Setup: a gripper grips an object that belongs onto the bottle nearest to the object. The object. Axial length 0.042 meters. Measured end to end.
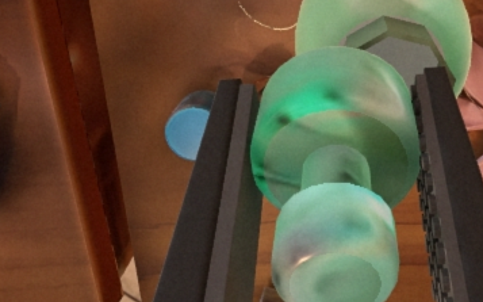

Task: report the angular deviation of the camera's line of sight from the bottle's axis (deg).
22°
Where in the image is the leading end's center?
(336, 111)
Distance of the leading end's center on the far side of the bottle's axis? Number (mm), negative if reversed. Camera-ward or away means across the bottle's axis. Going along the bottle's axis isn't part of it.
1
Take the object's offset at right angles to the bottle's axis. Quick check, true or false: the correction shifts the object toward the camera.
True
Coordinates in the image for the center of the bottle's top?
(395, 88)
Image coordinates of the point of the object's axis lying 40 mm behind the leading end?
(335, 273)
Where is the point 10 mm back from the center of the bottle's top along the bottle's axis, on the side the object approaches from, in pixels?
(400, 105)
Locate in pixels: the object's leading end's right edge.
(411, 103)
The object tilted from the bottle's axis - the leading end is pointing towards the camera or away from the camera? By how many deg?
towards, 13°
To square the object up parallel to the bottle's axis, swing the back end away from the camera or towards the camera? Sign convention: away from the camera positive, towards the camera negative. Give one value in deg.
-13
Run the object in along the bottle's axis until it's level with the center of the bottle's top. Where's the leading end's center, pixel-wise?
(336, 100)
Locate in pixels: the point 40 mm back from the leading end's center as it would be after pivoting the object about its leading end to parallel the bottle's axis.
(332, 224)
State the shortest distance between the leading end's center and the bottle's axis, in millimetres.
14 mm
